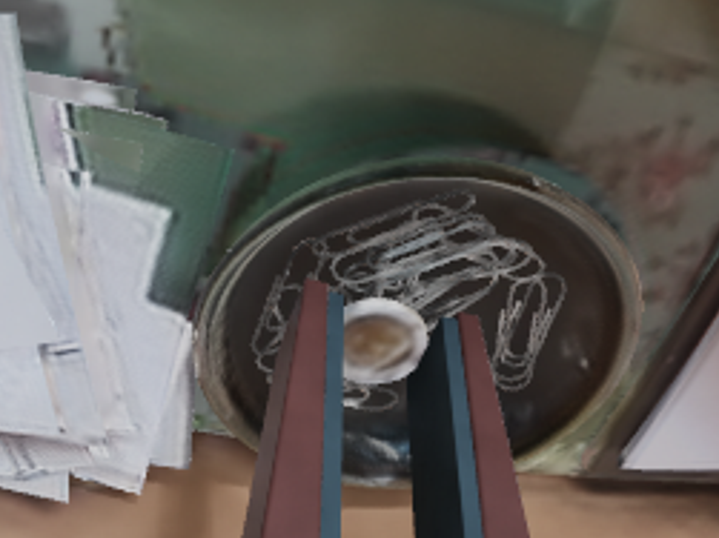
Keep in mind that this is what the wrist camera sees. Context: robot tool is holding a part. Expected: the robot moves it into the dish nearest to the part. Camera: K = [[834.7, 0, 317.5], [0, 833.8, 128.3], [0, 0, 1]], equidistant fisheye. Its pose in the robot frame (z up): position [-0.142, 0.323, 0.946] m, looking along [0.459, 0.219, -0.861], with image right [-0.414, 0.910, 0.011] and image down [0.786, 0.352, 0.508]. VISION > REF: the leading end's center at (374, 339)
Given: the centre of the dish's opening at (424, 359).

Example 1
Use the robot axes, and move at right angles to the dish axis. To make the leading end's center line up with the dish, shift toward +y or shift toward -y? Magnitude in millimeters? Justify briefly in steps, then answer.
Move to the right ≈ 9.0 mm, along [-0.54, 0.84, 0.00]
Move away from the viewer ≈ 10.0 mm, along [0.84, 0.54, 0.00]
y: 9.0 × 0.84 + 10.0 × 0.54 = 13.0 mm
Answer: +y, 13.0 mm

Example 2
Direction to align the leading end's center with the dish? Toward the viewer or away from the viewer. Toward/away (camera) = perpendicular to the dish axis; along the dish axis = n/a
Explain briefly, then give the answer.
Leading end at (374, 339), dish at (424, 359)
Gap along the axis ≈ 2.5 mm
Pushed straight in, it lands at (373, 330)
Its miss has a component of 35.4 px toward the viewer
Scale that way ≈ 3.54 px/mm
Offset = 35.4 / 3.54 = 10.0 mm
Answer: Away

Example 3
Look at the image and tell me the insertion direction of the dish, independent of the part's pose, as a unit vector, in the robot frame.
[0.00, 0.00, -1.00]

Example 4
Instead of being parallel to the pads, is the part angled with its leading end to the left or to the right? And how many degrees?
Hard to tell from this view: somewhere between 52 deg left and 10 deg right. I'd look again from closer, or from another side.

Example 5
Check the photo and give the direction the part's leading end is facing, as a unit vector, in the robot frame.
[0.06, 0.04, -1.00]

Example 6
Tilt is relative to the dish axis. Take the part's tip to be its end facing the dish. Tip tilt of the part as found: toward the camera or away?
As found, the tip is tilted 4° away from the camera.

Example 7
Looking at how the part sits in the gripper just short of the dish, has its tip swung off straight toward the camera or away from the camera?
Its tip has swung 4° away from the camera.

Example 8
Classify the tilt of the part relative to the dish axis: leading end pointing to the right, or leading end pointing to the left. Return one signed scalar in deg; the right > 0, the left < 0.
0

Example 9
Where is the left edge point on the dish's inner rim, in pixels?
(209, 382)

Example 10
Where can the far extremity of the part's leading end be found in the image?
(380, 377)

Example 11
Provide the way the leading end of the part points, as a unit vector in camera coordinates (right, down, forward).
[0.01, -0.45, 0.89]

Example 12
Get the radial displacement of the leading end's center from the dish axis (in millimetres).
13.5 mm
